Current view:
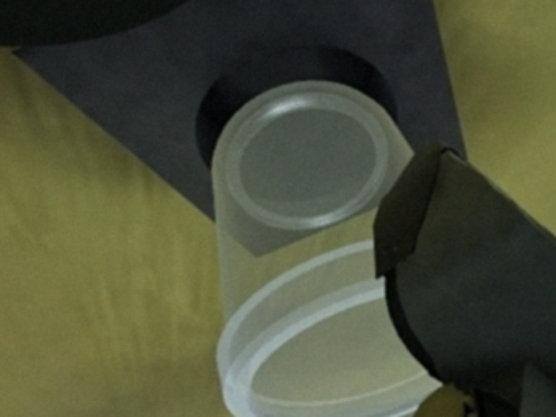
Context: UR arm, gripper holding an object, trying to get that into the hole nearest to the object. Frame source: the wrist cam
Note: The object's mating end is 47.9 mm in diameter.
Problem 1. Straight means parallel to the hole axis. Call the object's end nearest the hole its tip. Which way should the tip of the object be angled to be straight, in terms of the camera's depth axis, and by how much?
Toward the camera, 7.0°
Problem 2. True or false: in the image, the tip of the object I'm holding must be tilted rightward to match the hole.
True
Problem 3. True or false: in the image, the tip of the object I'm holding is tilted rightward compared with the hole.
False
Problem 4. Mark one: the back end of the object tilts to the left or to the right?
right
